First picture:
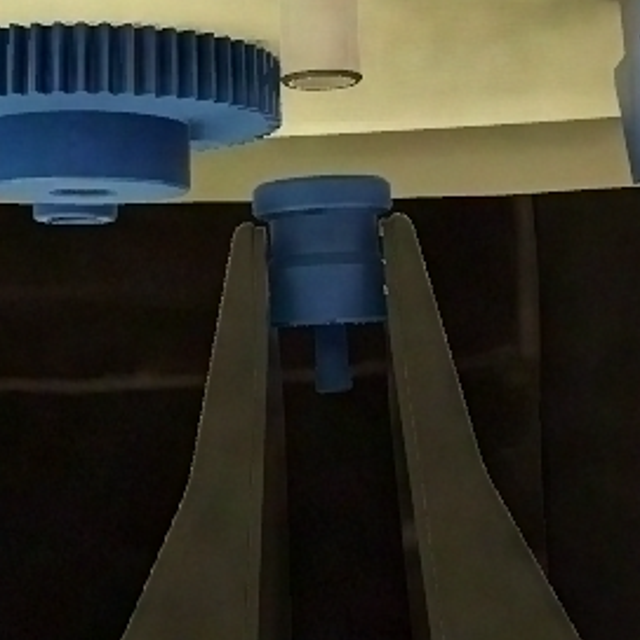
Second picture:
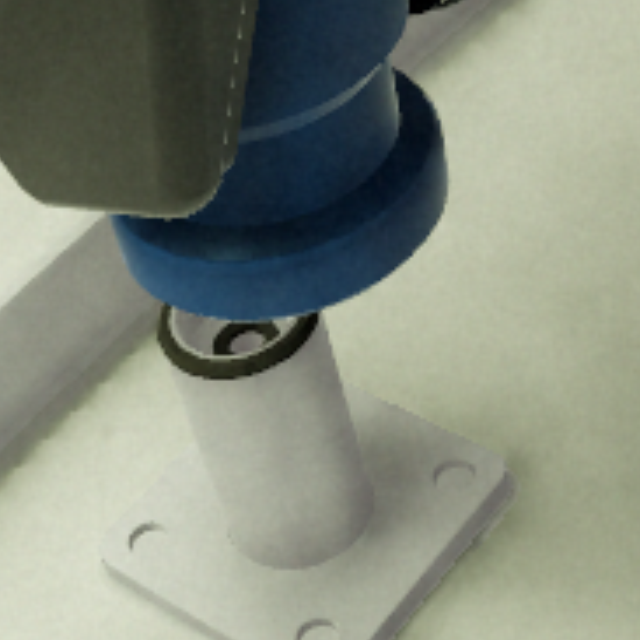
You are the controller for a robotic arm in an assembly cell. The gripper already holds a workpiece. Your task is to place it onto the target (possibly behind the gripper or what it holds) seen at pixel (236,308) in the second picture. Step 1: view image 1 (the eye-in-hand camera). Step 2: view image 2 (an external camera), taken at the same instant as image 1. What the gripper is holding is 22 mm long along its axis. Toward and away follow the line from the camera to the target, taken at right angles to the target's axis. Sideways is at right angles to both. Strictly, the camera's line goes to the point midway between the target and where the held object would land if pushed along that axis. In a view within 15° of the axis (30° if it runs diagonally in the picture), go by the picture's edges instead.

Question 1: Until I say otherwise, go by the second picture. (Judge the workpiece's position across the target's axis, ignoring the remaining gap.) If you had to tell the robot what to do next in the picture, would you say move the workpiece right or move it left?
I'd say move it left.
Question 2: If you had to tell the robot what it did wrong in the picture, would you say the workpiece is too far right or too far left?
I'd say it's too far right.
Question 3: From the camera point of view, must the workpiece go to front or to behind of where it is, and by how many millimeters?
To behind, 6 mm
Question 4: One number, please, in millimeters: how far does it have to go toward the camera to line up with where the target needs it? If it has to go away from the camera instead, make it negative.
-6 mm
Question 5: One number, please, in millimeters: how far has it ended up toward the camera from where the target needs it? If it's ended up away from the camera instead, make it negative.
+6 mm
